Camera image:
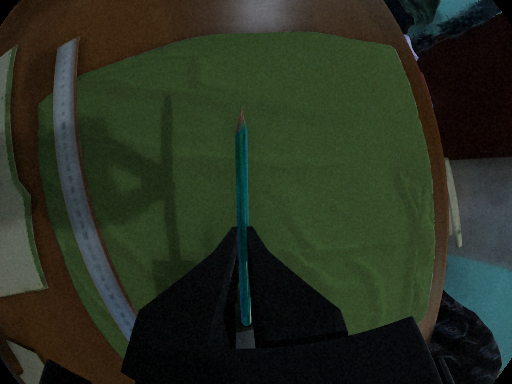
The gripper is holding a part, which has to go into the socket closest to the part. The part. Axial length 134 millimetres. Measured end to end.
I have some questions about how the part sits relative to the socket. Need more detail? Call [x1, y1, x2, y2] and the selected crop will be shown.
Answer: [200, 240, 300, 340]
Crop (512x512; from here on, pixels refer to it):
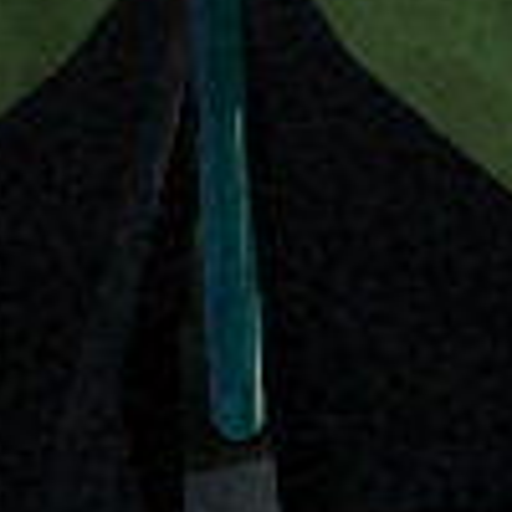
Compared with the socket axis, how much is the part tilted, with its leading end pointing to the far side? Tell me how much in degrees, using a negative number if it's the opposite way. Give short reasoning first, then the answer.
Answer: If it were straight, the part would be seen about 52° from end-on
It's seen about 50° from end-on
Its tail end leans 52 - 50 = 2° to the near side, so its leading end points to the far side
Answer: 2
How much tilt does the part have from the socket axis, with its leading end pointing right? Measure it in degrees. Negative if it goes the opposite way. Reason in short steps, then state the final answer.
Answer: Leading end at (237, 424)
50 mm back along its center line: (223, 81)
If it were straight, that would be at (220, 76)
The difference has a component of 2.8 px right
At about 8.91 px/mm, that's 2.8 / 8.91 = 0.3 mm
Its tail end leans asin(0.3 / 50) = 0° that way
Answer: 0
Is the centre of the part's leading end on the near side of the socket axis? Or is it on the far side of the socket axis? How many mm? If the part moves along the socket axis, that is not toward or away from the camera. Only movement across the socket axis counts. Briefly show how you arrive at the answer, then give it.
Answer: Leading end at (237, 424), socket at (240, 428)
Gap along the axis ≈ 2.7 mm
Pushed straight in, it lands at (238, 440)
Its miss has a component of 11.5 px to the near side
Scale that way ≈ 4.48 px/mm
Offset = 11.5 / 4.48 = 2.6 mm
Answer: 2.6 mm to the near side
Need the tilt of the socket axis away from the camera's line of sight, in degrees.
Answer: 52
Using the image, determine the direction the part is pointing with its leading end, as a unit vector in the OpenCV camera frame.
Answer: [0.02, 1.00, 0.08]
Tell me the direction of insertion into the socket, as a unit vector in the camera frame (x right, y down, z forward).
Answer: [0.02, 1.00, 0.05]
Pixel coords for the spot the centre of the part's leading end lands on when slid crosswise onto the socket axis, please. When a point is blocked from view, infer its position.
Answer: (239, 413)
